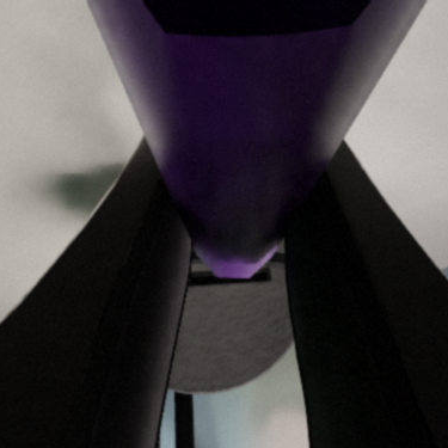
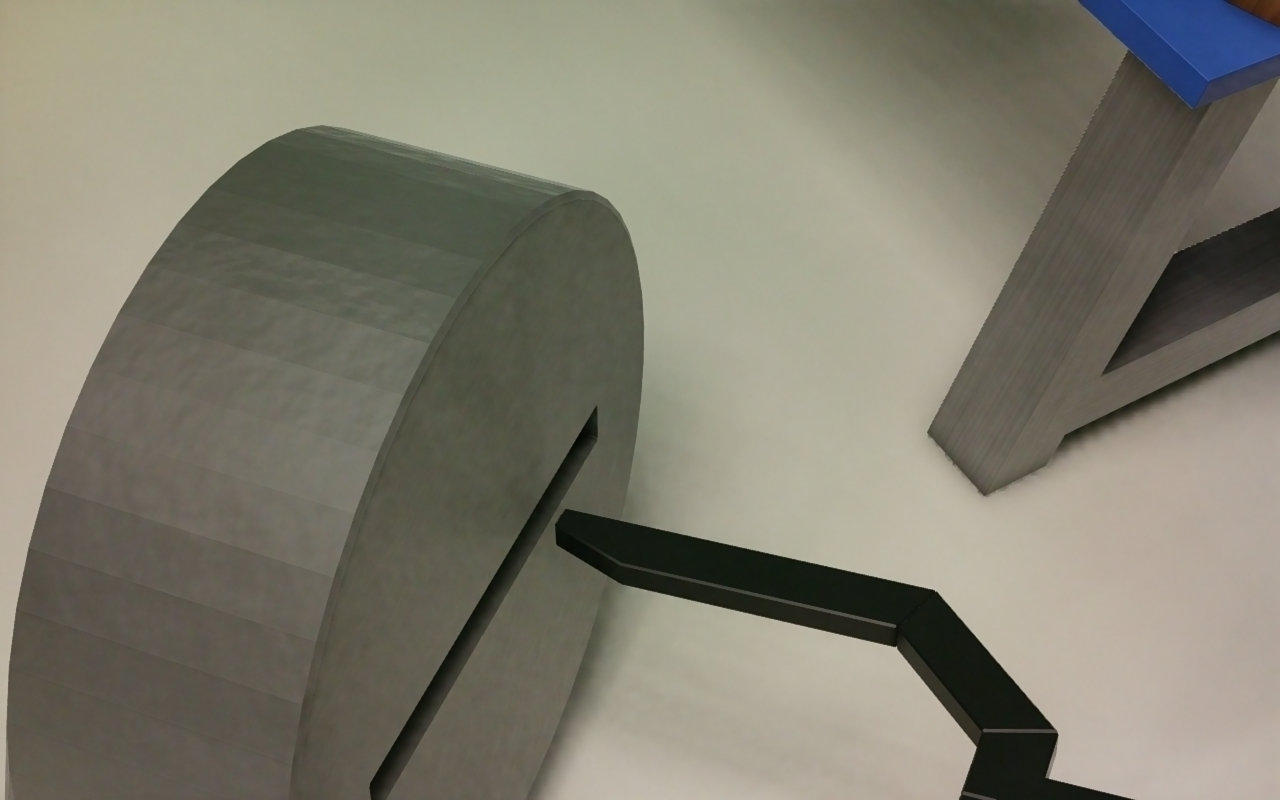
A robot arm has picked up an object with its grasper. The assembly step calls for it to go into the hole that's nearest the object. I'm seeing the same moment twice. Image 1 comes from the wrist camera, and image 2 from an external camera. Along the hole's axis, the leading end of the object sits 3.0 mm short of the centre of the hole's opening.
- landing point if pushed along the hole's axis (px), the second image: (441, 672)
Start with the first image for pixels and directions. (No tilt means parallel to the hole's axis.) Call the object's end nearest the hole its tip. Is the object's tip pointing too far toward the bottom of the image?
No
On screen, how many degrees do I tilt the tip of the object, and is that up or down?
5°, down
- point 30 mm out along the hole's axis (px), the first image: (195, 265)
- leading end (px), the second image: (462, 679)
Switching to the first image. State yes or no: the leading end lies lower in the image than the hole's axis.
yes
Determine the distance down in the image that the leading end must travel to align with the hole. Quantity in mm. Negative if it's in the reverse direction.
-1.3
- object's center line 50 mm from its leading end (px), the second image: (832, 771)
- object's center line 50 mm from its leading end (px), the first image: (231, 265)
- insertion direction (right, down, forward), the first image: [0.07, 0.28, 0.96]
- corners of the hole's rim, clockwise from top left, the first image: (128, 276), (270, 266), (271, 280), (128, 290)
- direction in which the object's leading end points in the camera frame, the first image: [0.09, 0.20, 0.98]
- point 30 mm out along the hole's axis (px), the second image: (700, 660)
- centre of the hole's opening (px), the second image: (494, 596)
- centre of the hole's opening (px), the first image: (199, 278)
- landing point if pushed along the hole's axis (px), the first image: (231, 280)
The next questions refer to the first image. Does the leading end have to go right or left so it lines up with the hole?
left
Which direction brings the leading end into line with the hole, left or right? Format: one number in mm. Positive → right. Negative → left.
-16.3
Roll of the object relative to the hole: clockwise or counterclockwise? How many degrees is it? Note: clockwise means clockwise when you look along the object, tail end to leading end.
clockwise, 6°
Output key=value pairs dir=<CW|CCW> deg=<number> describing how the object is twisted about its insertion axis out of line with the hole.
dir=CW deg=6
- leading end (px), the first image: (231, 279)
